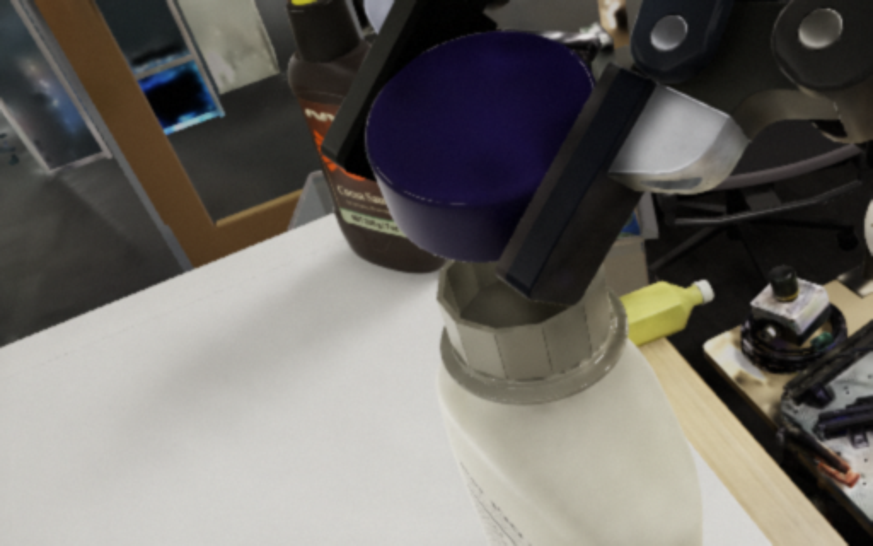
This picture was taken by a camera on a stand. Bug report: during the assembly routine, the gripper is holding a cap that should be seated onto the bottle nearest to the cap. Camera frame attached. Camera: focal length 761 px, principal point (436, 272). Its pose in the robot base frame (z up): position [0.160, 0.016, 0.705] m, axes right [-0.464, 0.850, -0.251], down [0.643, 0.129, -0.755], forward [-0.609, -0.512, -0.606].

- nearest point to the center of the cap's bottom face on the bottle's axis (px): (494, 174)
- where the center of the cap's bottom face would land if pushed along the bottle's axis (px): (517, 272)
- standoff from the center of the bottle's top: 24.4 mm
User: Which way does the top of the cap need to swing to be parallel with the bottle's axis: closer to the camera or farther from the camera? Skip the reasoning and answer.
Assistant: farther
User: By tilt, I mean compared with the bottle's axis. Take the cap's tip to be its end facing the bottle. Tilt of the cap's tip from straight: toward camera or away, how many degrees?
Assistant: Away, 18°
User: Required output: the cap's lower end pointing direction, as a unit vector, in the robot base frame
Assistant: [-0.28, -0.15, -0.95]
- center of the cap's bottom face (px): (493, 173)
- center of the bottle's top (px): (518, 273)
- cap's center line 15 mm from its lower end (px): (477, 118)
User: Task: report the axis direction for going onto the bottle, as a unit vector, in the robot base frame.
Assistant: [0.00, 0.00, -1.00]
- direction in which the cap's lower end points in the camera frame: [0.24, 0.52, 0.82]
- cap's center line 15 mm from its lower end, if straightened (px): (475, 101)
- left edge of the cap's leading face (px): (388, 201)
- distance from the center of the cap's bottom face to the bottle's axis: 0.5 mm
